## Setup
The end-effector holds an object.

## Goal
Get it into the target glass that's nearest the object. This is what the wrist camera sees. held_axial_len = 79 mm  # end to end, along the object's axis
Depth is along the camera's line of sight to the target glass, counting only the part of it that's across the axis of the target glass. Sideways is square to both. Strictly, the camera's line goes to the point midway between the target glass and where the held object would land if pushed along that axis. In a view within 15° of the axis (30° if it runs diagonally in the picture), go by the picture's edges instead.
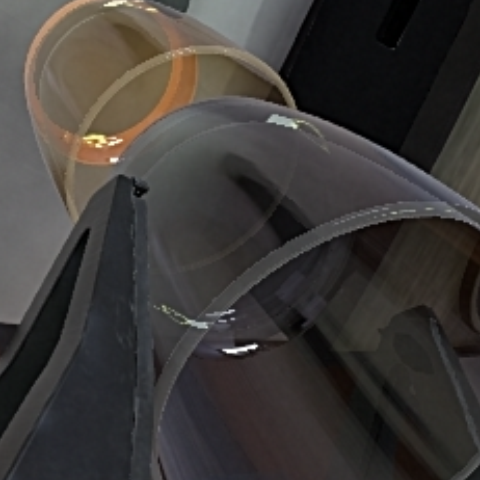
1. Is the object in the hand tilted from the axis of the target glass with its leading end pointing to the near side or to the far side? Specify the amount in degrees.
Far side, 13°
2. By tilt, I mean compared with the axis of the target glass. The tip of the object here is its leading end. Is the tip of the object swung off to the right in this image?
Yes.
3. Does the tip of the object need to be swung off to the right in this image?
No.
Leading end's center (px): (220, 215)
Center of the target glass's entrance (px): (191, 170)
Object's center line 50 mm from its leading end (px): (299, 320)
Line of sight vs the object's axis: 29°
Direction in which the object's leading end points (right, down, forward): [-0.34, -0.27, 0.90]
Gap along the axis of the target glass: 23.2 mm
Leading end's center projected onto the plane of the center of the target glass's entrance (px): (183, 173)
